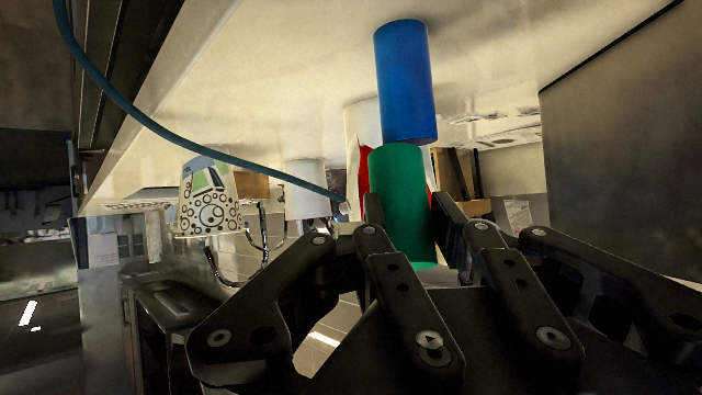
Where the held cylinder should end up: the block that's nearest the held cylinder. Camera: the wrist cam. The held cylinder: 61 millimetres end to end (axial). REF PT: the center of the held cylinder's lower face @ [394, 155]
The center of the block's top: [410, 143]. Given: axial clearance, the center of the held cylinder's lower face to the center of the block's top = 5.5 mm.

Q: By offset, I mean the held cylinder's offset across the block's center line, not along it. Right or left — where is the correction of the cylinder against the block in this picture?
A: Right
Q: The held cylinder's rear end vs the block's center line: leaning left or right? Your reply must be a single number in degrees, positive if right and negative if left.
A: 1
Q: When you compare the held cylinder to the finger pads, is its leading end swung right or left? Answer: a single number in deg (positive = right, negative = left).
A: -1
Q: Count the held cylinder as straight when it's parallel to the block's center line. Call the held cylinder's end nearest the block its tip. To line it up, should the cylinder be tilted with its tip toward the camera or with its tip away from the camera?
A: Tilt it 20° with its tip toward the camera.
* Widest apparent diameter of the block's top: 56 px
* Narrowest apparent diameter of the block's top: 9 px
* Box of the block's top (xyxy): [382, 137, 438, 148]
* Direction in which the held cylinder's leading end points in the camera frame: [-0.05, -0.93, 0.35]
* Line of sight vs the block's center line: 81 deg
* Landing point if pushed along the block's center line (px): [393, 145]
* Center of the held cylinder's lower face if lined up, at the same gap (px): [411, 153]
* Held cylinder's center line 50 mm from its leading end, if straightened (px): [403, 247]
